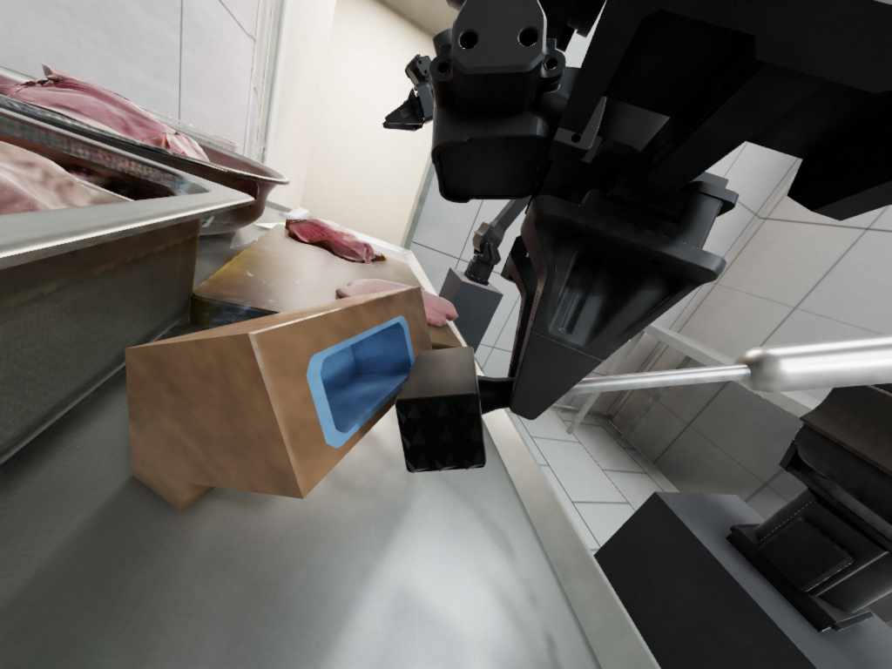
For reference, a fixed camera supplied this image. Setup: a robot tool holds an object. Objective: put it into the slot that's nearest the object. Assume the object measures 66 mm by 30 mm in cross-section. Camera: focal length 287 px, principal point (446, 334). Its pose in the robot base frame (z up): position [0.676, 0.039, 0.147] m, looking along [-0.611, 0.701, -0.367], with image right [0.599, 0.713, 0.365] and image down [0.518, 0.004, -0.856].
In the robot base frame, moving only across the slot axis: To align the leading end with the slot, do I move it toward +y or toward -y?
-y

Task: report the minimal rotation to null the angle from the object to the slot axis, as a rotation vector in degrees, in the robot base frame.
[8, 2, -12]

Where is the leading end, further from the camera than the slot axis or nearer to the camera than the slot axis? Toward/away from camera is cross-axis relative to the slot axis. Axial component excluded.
further

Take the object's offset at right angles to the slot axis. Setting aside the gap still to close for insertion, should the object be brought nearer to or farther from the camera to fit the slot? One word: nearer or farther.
nearer

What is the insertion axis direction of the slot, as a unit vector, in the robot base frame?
[-0.72, -0.43, -0.54]

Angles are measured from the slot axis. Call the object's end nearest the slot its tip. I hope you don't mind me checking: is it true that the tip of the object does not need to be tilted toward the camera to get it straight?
Yes

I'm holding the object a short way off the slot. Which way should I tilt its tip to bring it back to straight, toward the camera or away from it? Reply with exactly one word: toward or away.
away

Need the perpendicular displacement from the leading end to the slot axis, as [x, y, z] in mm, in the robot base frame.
[-8.5, -2.5, 13.4]

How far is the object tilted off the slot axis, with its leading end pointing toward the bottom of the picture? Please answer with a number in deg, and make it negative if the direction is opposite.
3

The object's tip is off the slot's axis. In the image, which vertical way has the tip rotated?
Down

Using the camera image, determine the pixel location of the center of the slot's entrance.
(376, 368)

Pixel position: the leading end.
(413, 400)

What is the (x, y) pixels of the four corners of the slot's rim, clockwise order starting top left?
(316, 361), (401, 320), (412, 371), (338, 440)

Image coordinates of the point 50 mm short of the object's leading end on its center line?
(524, 390)

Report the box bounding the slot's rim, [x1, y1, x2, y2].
[316, 320, 412, 440]

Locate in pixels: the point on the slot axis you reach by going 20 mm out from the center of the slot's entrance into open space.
(414, 365)

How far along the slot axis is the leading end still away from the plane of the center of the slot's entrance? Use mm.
16.8 mm

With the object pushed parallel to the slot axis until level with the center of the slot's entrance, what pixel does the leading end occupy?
(381, 401)

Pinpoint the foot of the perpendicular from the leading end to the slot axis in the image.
(408, 366)

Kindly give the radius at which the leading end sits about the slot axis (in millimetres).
16.1 mm
